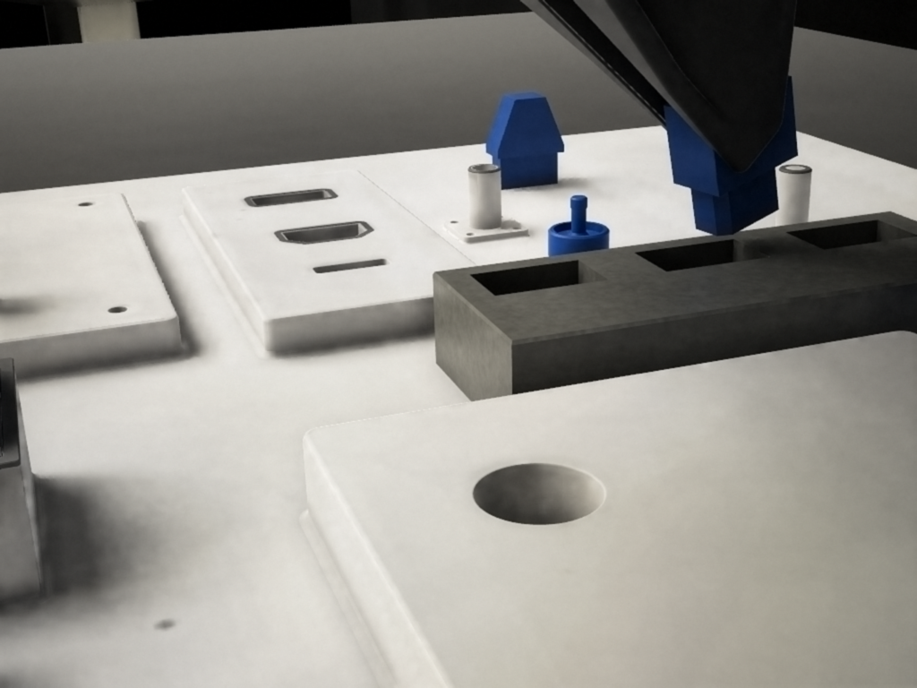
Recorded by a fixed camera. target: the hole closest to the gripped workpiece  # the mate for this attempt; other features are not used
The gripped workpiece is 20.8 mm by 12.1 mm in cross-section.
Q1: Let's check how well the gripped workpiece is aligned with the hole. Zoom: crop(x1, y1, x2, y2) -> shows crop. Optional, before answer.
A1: crop(567, 50, 917, 400)
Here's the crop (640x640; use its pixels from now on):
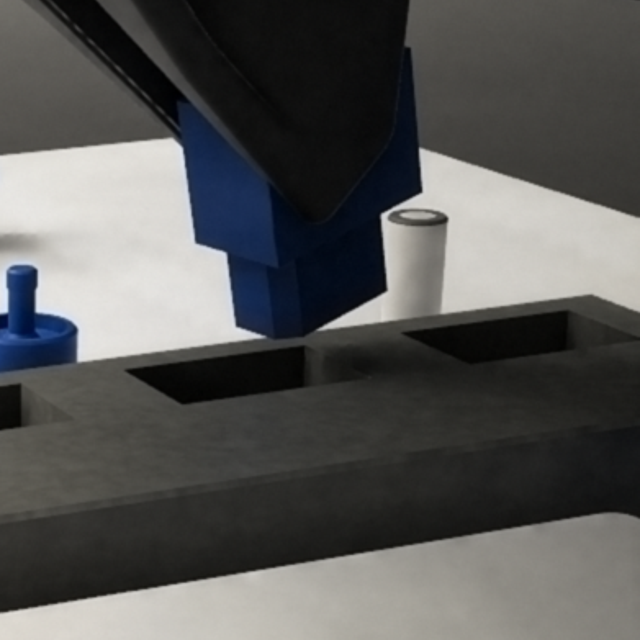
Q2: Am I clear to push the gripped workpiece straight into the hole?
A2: Not yet. Swing the gripped workpiece's tail end 8.2° right and 10.4° to the far side, pivoting on its leading end. Roll it 14.3° clockwise, as seen from its tail end. Move the gripped workpiece 0.7 cm left and 0.7 cm to the near side. Then push it straight in.
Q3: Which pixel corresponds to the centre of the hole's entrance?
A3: [246, 373]
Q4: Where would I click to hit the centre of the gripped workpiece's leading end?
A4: [318, 305]
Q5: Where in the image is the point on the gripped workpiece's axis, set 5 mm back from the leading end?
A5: [313, 262]
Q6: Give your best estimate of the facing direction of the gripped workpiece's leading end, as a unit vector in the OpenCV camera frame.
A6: [0.20, 0.85, 0.48]
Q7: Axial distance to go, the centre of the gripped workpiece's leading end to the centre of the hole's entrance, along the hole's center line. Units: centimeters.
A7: 0.6 cm
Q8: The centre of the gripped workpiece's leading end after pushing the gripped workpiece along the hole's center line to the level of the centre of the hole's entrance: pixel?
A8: [315, 356]
